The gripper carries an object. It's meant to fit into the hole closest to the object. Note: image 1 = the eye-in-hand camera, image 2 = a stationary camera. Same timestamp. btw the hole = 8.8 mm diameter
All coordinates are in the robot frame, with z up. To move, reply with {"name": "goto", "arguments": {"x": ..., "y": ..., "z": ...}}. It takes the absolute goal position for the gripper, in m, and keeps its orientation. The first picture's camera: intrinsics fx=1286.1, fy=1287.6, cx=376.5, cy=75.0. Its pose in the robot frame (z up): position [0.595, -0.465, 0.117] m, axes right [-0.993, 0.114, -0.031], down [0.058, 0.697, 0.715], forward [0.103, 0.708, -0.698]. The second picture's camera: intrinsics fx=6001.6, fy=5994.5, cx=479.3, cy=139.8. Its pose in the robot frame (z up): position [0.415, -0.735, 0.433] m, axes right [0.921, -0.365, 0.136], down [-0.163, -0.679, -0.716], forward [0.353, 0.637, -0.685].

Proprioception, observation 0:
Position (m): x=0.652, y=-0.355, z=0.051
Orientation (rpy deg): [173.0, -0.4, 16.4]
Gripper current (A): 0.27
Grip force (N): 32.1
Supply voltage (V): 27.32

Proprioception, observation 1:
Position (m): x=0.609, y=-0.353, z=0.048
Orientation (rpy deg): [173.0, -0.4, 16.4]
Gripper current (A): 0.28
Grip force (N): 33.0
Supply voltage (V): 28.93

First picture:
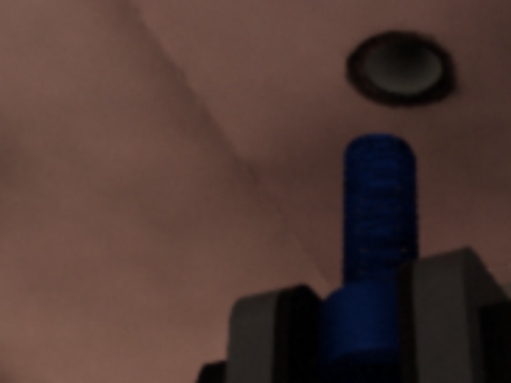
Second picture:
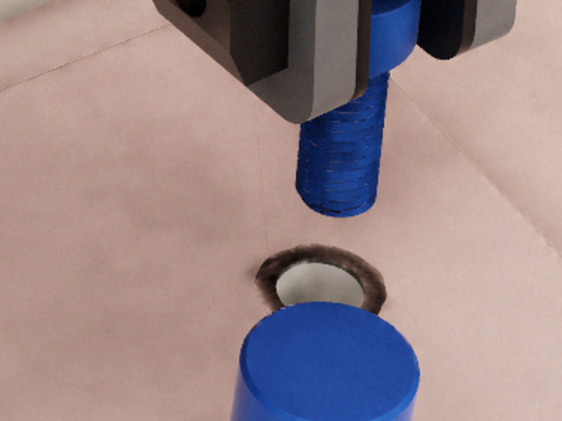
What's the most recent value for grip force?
33.0 N
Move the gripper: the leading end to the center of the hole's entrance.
{"name": "goto", "arguments": {"x": 0.606, "y": -0.359, "z": 0.041}}
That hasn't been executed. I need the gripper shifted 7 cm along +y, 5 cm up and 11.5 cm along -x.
{"name": "goto", "arguments": {"x": 0.494, "y": -0.283, "z": 0.098}}
